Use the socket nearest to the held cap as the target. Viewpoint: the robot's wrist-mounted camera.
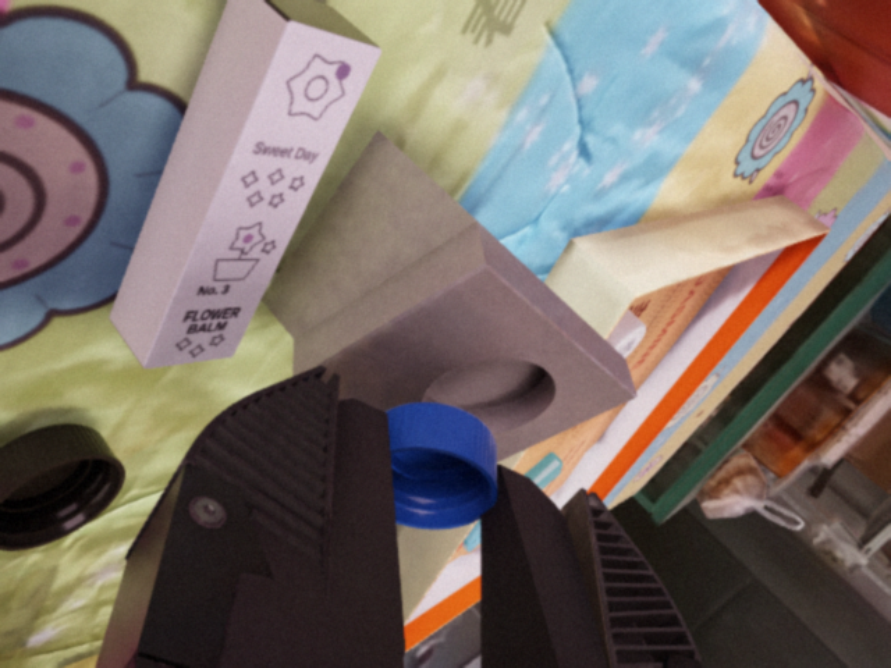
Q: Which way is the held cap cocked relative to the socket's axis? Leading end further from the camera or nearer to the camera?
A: further

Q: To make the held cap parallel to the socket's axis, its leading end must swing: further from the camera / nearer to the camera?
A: nearer

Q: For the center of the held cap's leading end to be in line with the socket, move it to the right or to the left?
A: right

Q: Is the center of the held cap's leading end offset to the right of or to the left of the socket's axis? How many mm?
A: left, 15 mm

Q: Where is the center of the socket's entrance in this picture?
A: (489, 399)

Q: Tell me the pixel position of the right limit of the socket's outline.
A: (555, 389)

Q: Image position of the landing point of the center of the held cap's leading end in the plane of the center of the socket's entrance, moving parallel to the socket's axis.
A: (426, 400)

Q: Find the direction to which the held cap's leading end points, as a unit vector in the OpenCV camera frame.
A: [0.08, -0.69, 0.72]

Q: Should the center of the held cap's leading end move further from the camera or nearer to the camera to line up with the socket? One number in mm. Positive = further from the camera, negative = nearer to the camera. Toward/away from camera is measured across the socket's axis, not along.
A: 3

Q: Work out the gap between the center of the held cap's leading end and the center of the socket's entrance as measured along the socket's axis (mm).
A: 12 mm

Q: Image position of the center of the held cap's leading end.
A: (431, 441)

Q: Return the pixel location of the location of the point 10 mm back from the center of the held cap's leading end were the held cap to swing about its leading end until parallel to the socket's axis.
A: (435, 478)

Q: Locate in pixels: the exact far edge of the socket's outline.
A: (491, 434)

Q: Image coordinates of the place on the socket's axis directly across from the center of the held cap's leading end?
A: (496, 439)

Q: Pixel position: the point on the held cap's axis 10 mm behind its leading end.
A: (427, 476)

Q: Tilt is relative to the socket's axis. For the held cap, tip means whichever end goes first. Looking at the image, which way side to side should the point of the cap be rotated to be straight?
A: Left
